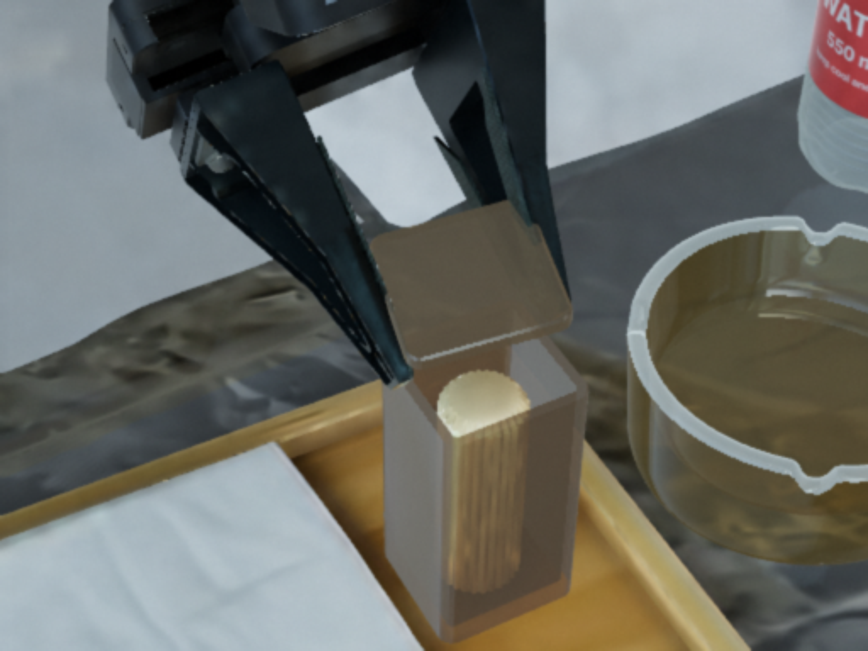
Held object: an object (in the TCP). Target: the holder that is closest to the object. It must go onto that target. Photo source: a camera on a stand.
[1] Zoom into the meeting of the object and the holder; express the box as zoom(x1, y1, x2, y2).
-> zoom(200, 90, 660, 550)
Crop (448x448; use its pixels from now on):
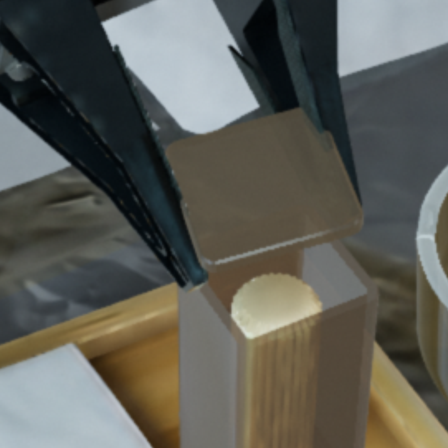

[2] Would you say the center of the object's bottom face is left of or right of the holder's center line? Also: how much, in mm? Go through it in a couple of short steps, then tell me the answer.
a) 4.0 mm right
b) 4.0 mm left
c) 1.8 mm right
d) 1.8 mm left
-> Lower end at (263, 191), holder at (276, 272)
Gap along the axis ≈ 28.9 mm
Pushed straight on, it lands at (260, 277)
Its miss has a component of 16.1 px left
Scale that way ≈ 4.03 px/mm
Offset = 16.1 / 4.03 = 4.0 mm
Answer: b

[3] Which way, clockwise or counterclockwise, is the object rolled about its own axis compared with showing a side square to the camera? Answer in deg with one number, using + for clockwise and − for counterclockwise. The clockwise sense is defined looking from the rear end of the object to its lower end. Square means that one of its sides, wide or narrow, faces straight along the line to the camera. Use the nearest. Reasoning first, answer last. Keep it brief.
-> Across its lower end, its midline runs from (182, 213) to (343, 169)
Square to the camera, that would run from (179, 200) to (346, 182)
So it's rolled about 12° counterclockwise
Answer: -12

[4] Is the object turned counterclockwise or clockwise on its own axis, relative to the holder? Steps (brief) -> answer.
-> Across its lower end, its midline runs from (182, 213) to (343, 169)
Matched to the holder, that would run from (189, 226) to (335, 156)
So it's rolled about 12° clockwise
Answer: Clockwise

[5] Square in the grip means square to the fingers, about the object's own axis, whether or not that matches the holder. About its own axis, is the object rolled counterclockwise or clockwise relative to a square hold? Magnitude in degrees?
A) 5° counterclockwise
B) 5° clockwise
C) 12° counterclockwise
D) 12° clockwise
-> D

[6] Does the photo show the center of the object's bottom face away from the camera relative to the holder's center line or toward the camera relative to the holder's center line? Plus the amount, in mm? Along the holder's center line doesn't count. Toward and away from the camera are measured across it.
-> Toward, 1.9 mm

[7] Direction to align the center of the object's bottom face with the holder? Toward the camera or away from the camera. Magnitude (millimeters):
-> Away, 1.9 mm

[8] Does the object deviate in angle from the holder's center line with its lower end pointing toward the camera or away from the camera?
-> Away

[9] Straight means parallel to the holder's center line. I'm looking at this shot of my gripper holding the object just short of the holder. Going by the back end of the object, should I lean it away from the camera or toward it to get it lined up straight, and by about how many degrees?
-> Away from the camera, 9°

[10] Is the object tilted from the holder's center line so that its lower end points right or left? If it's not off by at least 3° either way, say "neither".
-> Right

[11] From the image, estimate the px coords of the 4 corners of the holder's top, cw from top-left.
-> (169, 249), (307, 200), (387, 296), (243, 352)

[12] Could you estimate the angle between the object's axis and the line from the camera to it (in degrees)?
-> 39°

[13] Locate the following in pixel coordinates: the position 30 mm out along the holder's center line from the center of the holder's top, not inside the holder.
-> (280, 183)
